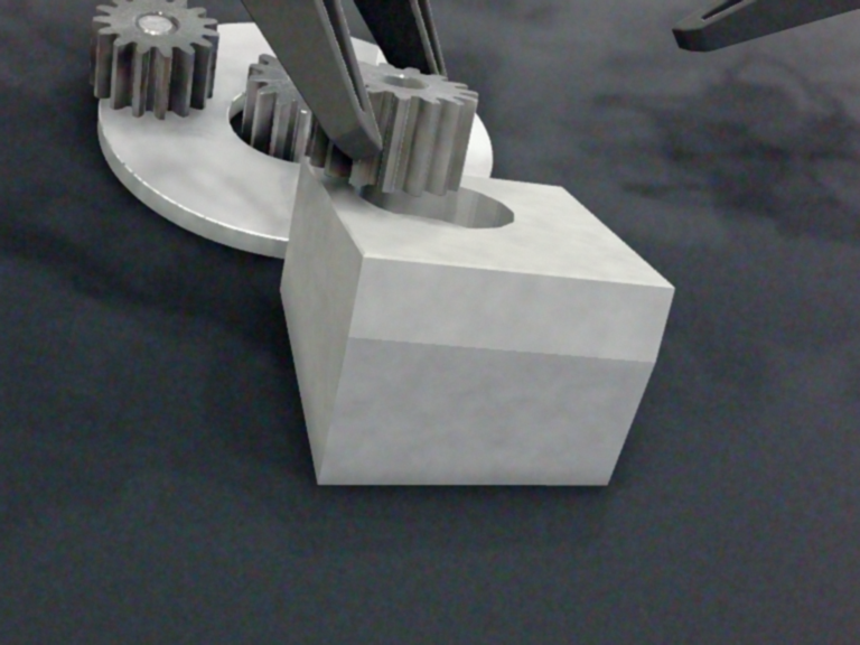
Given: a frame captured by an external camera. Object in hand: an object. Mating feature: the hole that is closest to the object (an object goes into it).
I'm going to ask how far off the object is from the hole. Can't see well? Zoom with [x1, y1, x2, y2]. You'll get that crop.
[150, 0, 600, 450]
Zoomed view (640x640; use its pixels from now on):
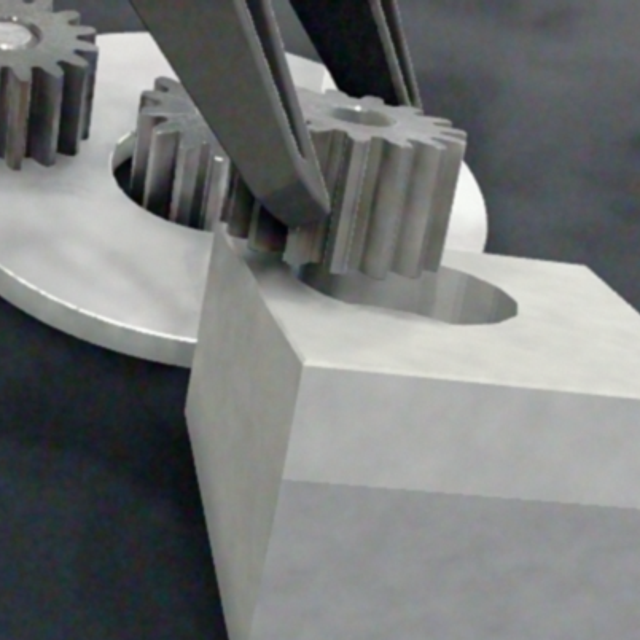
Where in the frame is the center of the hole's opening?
(404, 286)
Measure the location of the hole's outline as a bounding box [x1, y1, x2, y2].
[290, 250, 517, 325]
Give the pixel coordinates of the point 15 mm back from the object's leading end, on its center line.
(347, 167)
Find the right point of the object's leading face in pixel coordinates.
(442, 265)
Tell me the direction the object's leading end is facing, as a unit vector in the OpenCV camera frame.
[-0.19, 0.92, 0.35]
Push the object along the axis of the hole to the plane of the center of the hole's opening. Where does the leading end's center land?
(325, 281)
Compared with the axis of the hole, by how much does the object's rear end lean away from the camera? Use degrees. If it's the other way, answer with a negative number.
-1
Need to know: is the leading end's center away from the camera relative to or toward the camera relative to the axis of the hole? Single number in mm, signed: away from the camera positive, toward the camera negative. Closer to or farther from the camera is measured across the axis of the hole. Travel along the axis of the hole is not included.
-8
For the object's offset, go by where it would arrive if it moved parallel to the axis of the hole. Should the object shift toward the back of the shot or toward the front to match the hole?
Toward the back
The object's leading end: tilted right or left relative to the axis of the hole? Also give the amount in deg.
0°
